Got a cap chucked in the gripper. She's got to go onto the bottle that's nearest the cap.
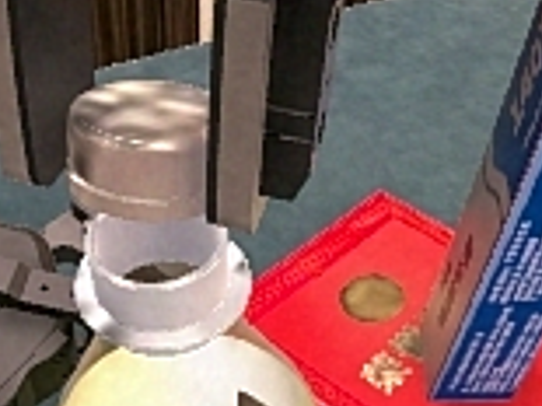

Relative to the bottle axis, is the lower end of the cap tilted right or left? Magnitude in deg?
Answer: 6 deg left
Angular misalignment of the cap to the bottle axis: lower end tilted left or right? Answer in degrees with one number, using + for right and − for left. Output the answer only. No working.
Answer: -6
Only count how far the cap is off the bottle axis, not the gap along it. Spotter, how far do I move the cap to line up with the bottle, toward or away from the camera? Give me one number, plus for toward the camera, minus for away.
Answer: +2.5 mm
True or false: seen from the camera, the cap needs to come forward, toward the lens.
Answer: True
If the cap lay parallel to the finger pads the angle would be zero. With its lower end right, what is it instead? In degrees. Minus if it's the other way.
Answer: 0
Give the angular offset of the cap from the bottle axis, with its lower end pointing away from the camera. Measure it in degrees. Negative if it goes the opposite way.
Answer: -11
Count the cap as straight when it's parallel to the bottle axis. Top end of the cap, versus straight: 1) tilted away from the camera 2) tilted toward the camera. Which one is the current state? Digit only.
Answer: 1
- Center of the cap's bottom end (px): (151, 178)
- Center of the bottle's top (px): (155, 235)
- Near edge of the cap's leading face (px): (158, 223)
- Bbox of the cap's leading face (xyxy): [67, 142, 236, 223]
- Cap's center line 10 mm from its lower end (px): (153, 122)
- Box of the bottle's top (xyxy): [83, 188, 227, 289]
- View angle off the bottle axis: 47 deg
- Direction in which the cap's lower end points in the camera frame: [-0.15, 0.93, 0.34]
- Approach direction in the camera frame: [-0.10, 0.84, 0.54]
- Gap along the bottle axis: 1.03 cm
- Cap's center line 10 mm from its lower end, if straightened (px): (146, 128)
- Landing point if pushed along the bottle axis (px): (156, 225)
